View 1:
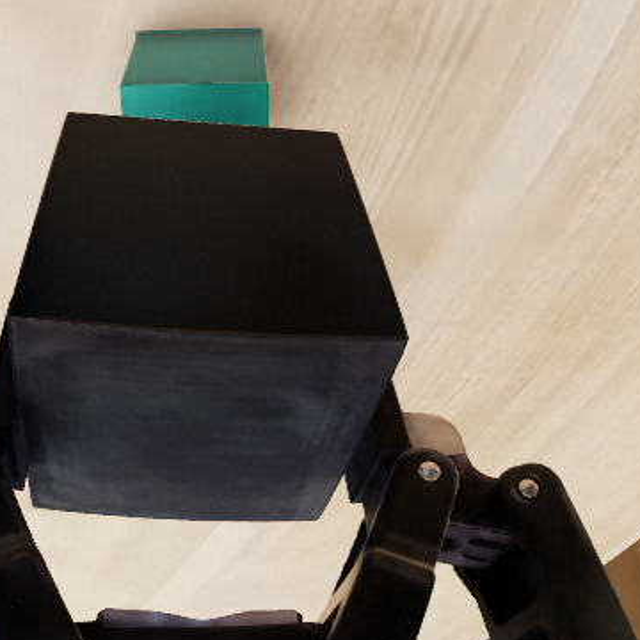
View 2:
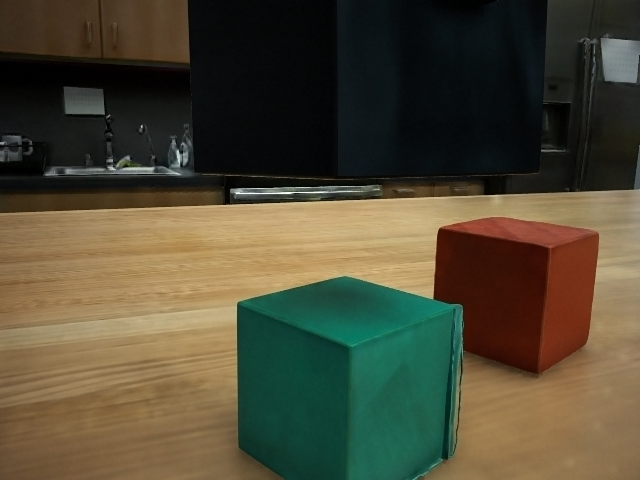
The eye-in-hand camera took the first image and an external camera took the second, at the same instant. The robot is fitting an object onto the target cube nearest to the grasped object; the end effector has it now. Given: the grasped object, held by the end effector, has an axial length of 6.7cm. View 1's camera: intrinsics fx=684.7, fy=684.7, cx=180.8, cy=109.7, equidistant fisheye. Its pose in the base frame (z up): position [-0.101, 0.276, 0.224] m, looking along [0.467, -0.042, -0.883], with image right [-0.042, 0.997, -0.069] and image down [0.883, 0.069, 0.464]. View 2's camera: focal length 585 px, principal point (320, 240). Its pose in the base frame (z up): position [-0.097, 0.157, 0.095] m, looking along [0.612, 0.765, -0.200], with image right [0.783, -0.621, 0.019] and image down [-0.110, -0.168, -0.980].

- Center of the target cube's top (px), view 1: (196, 151)
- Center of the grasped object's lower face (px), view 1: (190, 228)
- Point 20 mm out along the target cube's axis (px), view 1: (193, 188)
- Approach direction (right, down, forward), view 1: [0.07, -0.46, 0.88]
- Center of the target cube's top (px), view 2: (349, 302)
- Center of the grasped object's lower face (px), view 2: (358, 174)
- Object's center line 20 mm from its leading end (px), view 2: (359, 98)
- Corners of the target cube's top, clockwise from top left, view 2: (234, 300), (347, 273), (463, 305), (351, 346)
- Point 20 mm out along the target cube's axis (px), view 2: (351, 232)
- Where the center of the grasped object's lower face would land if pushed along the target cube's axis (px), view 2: (354, 301)
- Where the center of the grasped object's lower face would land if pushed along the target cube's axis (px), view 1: (197, 158)
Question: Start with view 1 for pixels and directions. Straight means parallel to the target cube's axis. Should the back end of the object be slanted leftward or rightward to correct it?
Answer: It should be slanted leftward.
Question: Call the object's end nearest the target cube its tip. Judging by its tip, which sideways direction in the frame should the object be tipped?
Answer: Right
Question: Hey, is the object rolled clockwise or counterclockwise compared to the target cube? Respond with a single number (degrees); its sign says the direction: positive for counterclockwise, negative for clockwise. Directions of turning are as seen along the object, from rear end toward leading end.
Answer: -8
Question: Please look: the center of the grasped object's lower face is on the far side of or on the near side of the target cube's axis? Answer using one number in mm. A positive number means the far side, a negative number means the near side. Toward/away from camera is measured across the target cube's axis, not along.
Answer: +2
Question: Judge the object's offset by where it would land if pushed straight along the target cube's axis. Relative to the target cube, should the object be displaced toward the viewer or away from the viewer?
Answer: Toward the viewer
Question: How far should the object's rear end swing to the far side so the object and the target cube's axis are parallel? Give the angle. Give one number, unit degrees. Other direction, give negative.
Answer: -1
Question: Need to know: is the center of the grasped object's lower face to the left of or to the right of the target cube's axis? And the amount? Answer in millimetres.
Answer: 0 mm
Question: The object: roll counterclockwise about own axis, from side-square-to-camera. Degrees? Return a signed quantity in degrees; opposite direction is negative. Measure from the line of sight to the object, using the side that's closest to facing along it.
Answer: -6
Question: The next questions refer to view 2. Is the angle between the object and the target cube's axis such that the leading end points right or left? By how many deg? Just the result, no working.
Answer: 2 deg right
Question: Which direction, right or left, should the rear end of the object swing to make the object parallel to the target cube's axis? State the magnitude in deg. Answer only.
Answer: 2 deg right
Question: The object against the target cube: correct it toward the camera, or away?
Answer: toward the camera
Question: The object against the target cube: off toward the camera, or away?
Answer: away
